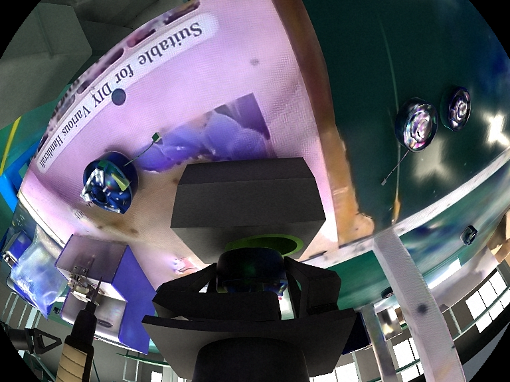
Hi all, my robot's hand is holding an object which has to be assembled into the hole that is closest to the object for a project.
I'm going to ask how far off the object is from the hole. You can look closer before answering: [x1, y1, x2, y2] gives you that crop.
[190, 170, 360, 340]
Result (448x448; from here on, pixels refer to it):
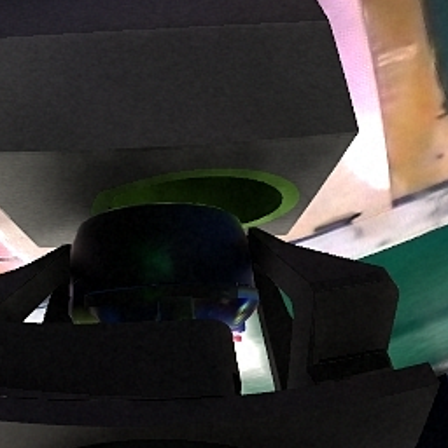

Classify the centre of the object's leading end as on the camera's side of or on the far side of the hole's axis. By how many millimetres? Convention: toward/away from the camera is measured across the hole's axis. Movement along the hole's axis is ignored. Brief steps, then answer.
Leading end at [159, 224], hole at [196, 209]
Gap along the axis ≈ 7.3 mm
Pushed straight in, it lands at [158, 205]
Its miss has a component of 6.4 px towards the camera
Scale that way ≈ 0.83 px/mm
Offset = 6.4 / 0.83 = 7.7 mm
Answer: camera's side, 7.7 mm

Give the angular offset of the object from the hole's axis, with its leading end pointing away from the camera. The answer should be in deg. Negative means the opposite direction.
-1

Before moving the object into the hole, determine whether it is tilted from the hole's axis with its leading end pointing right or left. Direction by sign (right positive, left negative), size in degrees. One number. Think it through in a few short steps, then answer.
Leading end at [159, 224]
30 mm back along its center line: [163, 307]
If it were straight, that would be at [163, 307]
The difference has a component of 0.1 px right
At about 2.99 px/mm, that's 0.1 / 2.99 = 0.0 mm
Its rear end leans asin(0.0 / 30) = 0° that way
Answer: 0
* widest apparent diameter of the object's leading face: 157 px
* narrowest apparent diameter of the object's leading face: 42 px
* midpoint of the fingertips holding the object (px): [160, 252]
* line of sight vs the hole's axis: 72 degrees
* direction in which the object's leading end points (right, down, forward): [-0.06, -0.83, 0.56]
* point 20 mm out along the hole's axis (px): [200, 260]
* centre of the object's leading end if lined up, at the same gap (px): [197, 227]
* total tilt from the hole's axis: 1 degree
